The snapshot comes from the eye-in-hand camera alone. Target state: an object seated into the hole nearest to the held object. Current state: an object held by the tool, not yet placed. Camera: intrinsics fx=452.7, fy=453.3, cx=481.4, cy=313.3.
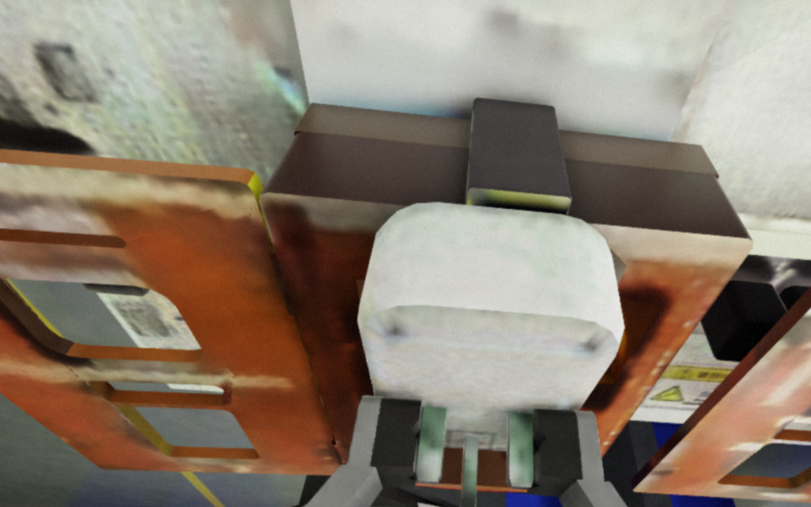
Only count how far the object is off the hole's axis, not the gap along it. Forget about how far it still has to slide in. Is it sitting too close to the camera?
Yes
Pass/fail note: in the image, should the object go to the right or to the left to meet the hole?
To the right
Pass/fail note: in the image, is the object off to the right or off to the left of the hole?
Off to the left
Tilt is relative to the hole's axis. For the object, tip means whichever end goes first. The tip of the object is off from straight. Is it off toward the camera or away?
toward
